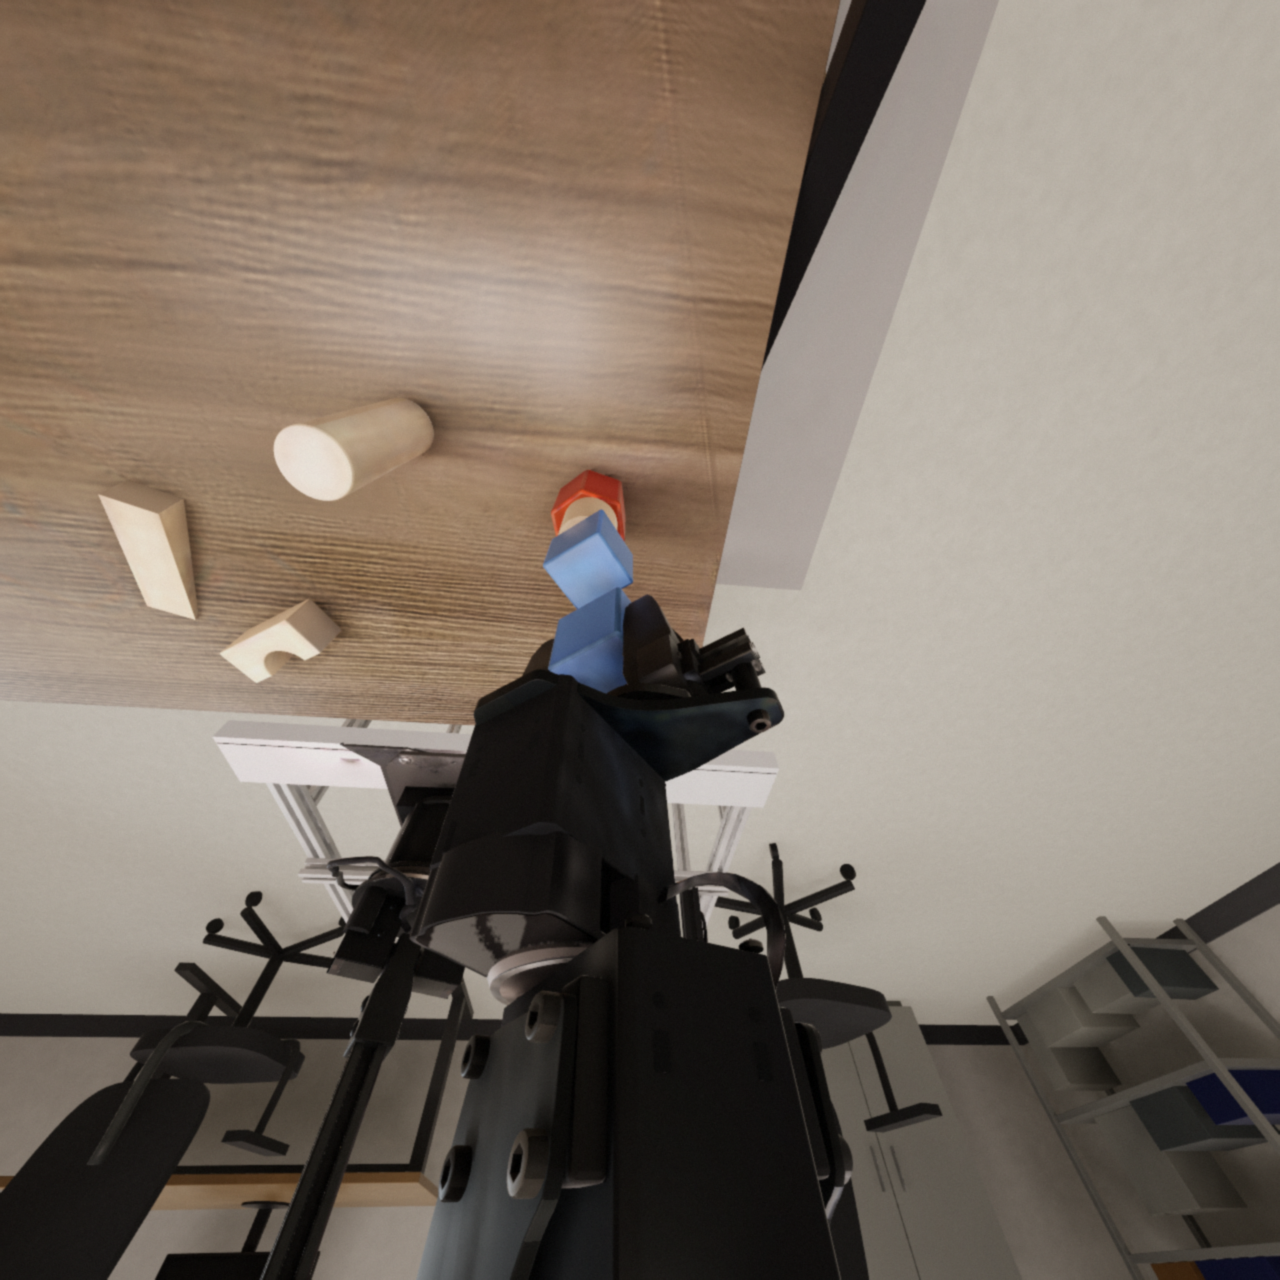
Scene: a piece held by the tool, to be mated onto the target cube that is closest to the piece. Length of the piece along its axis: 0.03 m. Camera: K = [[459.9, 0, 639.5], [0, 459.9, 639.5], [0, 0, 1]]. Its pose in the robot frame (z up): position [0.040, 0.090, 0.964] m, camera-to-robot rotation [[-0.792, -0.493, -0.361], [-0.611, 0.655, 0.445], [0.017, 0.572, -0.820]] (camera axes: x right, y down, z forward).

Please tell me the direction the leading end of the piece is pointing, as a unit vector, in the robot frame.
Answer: [0.02, -0.01, -1.00]
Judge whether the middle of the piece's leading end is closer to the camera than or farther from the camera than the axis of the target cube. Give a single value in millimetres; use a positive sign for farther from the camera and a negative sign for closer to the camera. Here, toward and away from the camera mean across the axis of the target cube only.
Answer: 8
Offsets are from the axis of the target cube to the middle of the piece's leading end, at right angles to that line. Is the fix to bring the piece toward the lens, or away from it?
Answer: Toward the lens, 8 mm.
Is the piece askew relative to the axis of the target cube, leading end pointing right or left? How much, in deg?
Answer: Left, 1°
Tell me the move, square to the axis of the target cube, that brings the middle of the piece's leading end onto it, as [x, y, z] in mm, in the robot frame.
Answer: [13.6, -2.1, 0.0]
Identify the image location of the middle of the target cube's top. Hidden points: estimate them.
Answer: (588, 574)
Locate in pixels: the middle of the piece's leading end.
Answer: (608, 628)
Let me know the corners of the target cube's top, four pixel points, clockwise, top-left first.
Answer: (540, 565), (599, 530), (634, 583), (578, 613)
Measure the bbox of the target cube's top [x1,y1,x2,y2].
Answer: [540, 530, 634, 613]
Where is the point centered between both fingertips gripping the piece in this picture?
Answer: (607, 637)
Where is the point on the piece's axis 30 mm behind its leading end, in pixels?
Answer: (606, 678)
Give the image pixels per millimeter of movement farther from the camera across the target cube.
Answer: 2.1
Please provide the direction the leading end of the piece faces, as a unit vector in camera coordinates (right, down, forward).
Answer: [-0.02, -0.59, 0.81]
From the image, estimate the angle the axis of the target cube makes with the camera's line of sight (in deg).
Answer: 27°
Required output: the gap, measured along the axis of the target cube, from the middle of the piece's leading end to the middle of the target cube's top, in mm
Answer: 28 mm
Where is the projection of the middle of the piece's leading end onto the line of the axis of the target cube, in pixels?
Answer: (583, 607)
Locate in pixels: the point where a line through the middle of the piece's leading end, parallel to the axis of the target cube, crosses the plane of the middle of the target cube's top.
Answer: (611, 594)
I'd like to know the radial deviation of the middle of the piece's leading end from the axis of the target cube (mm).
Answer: 14 mm
